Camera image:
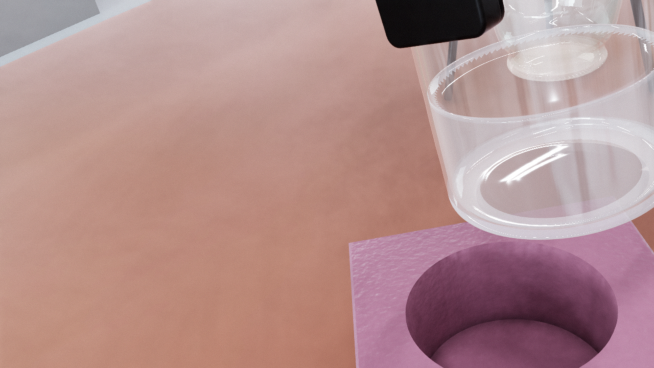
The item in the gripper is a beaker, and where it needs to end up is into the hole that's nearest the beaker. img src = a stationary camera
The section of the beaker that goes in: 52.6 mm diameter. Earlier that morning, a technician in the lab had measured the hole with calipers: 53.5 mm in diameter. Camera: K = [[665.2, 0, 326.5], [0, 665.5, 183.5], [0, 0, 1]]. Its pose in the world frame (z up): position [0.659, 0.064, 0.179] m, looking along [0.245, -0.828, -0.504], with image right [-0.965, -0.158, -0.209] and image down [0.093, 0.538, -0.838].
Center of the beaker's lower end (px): (558, 181)
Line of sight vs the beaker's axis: 60 deg
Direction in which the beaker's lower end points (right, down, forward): [0.29, 0.86, 0.43]
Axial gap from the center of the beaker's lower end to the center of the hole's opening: 32.0 mm
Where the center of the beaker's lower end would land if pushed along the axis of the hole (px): (562, 282)
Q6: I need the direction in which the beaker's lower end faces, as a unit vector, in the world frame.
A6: [-0.10, 0.06, -0.99]
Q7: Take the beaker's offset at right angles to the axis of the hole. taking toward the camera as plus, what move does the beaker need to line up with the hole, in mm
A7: +7.8 mm
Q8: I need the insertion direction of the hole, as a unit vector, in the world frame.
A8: [0.00, 0.00, -1.00]
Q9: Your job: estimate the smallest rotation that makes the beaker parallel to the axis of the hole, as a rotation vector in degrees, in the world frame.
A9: [-3, -6, 0]
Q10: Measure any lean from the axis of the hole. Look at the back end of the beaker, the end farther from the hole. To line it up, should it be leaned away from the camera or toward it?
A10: Toward it
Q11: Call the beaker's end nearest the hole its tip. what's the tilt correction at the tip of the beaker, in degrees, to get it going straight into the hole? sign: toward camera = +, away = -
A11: -3°
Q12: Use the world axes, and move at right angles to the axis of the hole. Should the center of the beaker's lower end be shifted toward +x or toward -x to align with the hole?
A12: +x
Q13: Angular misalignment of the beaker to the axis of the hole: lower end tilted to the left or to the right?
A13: Right
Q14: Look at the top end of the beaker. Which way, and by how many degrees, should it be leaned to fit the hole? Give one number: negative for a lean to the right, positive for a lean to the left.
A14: -6°
